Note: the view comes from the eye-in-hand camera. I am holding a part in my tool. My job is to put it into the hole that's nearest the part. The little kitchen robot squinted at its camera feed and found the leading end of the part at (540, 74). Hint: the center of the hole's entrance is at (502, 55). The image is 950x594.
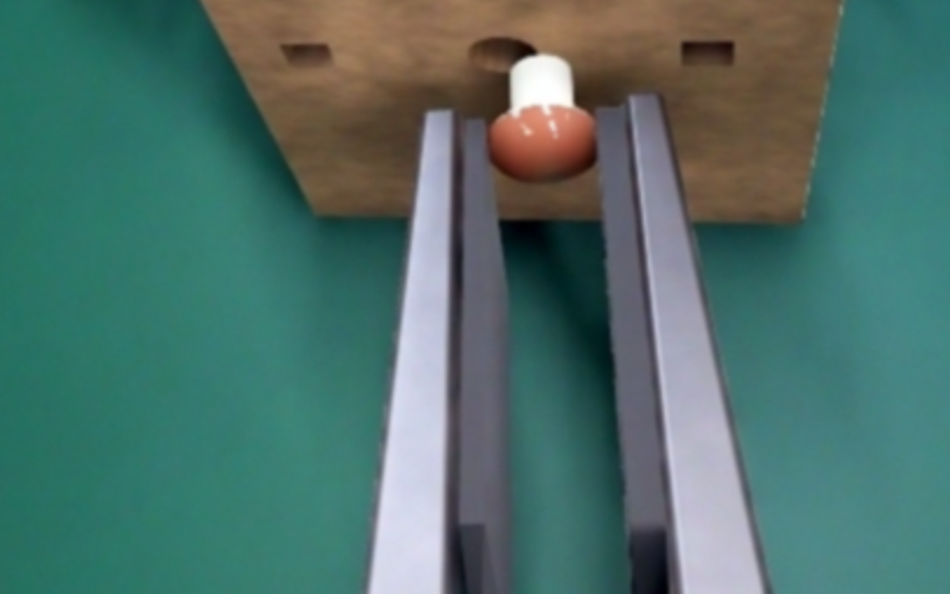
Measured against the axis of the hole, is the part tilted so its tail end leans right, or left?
right

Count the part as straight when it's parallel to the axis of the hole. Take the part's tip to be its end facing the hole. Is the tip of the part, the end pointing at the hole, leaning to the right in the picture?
No

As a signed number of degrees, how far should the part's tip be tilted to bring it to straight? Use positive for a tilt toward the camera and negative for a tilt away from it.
+11.2°

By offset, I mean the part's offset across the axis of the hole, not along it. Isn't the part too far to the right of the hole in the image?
Yes

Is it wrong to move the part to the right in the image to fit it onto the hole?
Yes

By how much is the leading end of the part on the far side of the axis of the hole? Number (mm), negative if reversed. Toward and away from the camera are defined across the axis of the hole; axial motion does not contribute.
2

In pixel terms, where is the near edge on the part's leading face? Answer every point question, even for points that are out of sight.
(541, 54)

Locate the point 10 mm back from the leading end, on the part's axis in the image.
(544, 147)

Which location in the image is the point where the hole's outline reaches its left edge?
(466, 53)

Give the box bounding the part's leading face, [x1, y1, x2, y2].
[510, 55, 571, 93]

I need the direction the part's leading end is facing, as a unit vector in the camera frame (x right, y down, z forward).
[0.03, -0.80, 0.59]

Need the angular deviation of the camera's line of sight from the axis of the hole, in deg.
61.2°

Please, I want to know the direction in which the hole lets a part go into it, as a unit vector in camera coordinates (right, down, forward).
[0.09, -0.90, 0.42]

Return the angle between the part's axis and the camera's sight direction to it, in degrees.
50.9°

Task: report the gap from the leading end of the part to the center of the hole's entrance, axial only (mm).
1 mm

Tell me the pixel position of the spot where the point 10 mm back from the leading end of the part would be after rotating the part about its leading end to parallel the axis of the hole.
(536, 157)

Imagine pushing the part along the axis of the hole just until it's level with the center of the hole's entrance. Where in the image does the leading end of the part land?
(541, 67)
